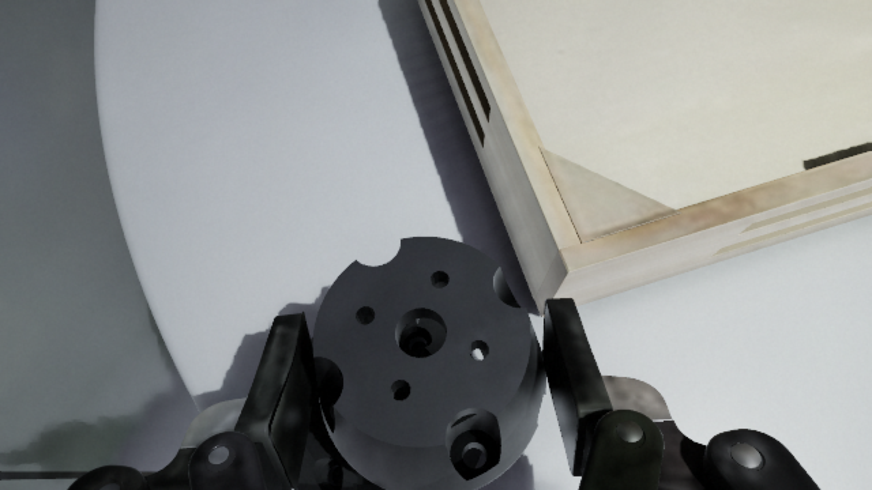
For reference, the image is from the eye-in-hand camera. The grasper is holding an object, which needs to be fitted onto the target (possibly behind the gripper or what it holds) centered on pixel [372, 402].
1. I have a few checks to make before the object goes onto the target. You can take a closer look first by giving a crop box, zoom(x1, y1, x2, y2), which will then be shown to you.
zoom(230, 40, 680, 490)
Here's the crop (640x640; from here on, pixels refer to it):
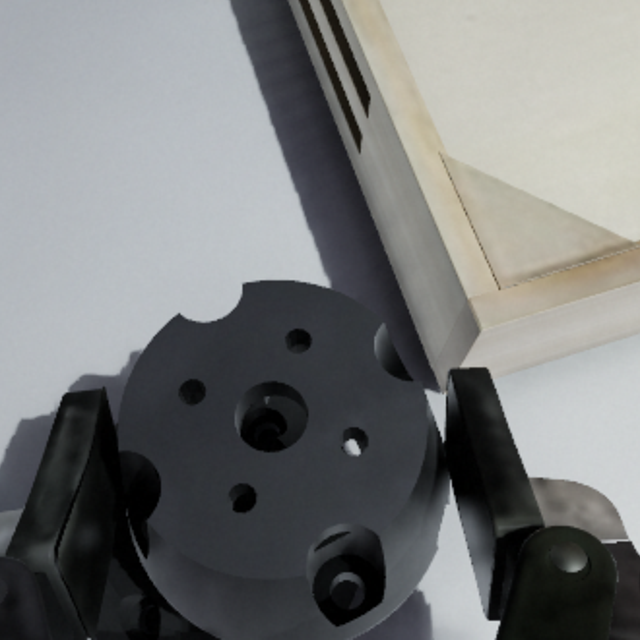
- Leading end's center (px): (286, 476)
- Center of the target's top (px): (202, 515)
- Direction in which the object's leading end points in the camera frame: [0.05, 0.46, 0.89]
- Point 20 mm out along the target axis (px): (188, 504)
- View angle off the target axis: 10°

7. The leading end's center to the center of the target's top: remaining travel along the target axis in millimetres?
Unclear when looking along the axis: roughly 11 to 30 mm. A side view would settle it.
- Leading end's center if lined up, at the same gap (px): (187, 504)
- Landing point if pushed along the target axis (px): (289, 491)
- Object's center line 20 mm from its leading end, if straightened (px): (282, 458)

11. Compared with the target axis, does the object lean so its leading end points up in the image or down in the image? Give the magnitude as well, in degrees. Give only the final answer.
5° down

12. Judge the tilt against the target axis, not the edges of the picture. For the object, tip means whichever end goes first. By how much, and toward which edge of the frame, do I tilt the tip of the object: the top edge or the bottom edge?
5° toward the top edge

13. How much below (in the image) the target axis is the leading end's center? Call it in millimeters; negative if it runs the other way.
-5.1

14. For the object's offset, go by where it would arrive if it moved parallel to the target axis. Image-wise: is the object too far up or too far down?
Too far up
